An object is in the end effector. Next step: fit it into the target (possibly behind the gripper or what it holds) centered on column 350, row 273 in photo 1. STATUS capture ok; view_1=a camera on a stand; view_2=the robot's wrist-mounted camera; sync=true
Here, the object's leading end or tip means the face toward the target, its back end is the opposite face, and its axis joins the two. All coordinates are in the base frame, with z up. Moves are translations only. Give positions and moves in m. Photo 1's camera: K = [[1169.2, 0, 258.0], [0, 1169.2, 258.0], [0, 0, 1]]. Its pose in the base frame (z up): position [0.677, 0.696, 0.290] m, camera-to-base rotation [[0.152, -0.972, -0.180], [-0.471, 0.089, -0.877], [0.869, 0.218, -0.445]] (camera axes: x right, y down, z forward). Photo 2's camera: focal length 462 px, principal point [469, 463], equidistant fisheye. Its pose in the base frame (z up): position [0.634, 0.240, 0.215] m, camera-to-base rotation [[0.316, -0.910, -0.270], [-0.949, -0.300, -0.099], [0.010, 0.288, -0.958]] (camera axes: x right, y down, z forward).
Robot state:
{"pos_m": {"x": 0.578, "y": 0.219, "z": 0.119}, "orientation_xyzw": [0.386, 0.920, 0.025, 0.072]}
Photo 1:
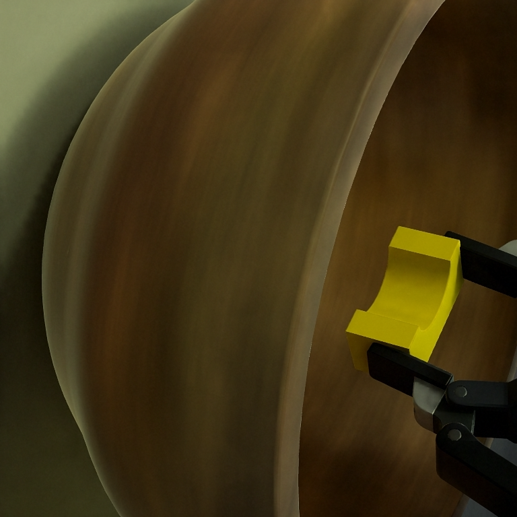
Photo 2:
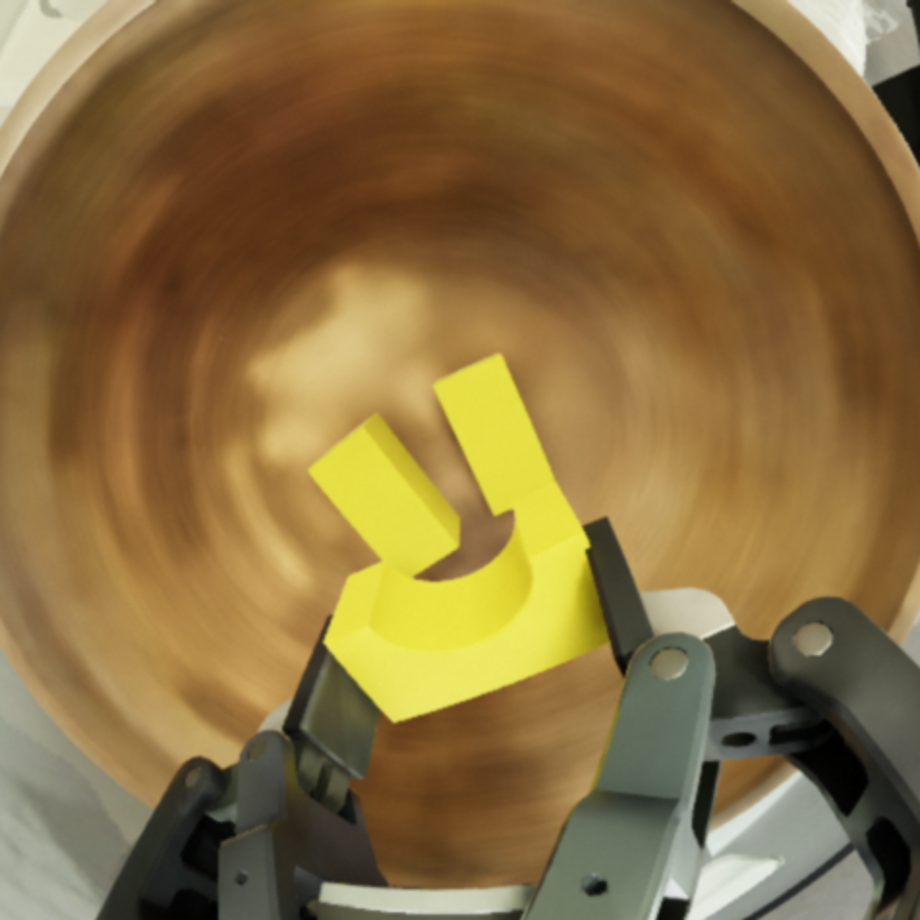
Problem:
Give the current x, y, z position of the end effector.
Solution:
{"x": 0.578, "y": 0.219, "z": 0.119}
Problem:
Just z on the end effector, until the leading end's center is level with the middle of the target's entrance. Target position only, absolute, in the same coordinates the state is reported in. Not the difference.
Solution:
{"x": 0.578, "y": 0.219, "z": 0.112}
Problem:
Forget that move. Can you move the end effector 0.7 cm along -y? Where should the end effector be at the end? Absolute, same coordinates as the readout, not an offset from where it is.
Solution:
{"x": 0.578, "y": 0.212, "z": 0.119}
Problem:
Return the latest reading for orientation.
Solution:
[0.386, 0.920, 0.025, 0.072]
